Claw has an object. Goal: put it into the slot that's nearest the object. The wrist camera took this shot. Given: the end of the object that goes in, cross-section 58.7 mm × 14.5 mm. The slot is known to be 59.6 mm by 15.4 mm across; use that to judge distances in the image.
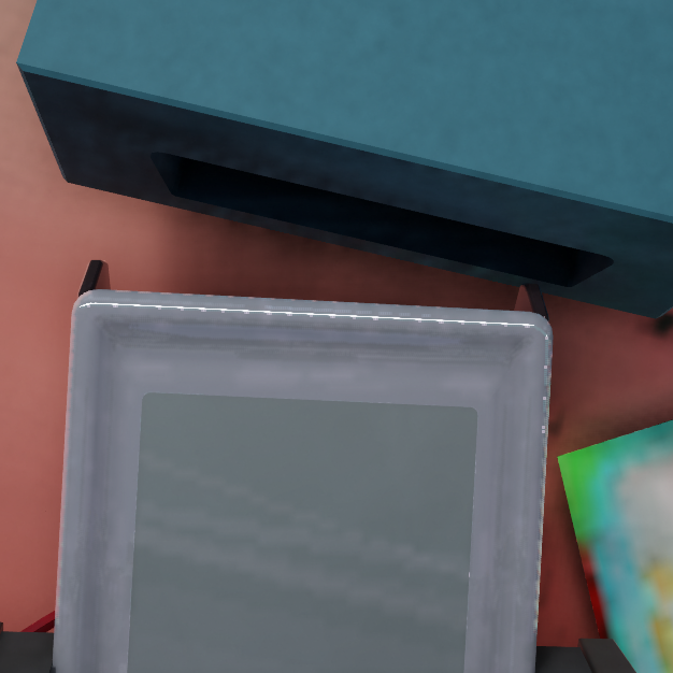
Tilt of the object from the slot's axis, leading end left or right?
left
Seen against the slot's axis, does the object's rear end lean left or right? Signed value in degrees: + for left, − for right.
-9.7
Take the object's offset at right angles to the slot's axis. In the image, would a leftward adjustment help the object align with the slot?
No
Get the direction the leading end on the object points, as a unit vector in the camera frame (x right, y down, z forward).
[0.05, -1.00, 0.00]
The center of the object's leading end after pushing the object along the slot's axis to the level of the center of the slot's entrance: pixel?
(332, 209)
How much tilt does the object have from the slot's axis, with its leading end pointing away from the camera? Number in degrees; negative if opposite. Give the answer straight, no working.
-17.3
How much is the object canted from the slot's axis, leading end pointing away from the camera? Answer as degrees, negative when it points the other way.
-17.3
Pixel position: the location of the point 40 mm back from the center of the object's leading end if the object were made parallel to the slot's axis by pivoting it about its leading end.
(242, 593)
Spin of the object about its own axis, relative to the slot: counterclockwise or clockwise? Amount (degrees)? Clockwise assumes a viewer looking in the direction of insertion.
clockwise, 1.1 degrees
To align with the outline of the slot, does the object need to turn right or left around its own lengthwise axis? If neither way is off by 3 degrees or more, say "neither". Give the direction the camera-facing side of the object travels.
neither
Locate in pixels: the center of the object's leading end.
(317, 271)
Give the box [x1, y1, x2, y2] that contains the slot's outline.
[155, 152, 611, 286]
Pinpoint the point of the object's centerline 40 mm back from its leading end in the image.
(299, 588)
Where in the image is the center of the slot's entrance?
(378, 223)
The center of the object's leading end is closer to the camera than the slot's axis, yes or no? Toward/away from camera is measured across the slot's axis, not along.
yes
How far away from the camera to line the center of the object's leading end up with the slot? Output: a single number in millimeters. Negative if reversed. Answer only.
1.6
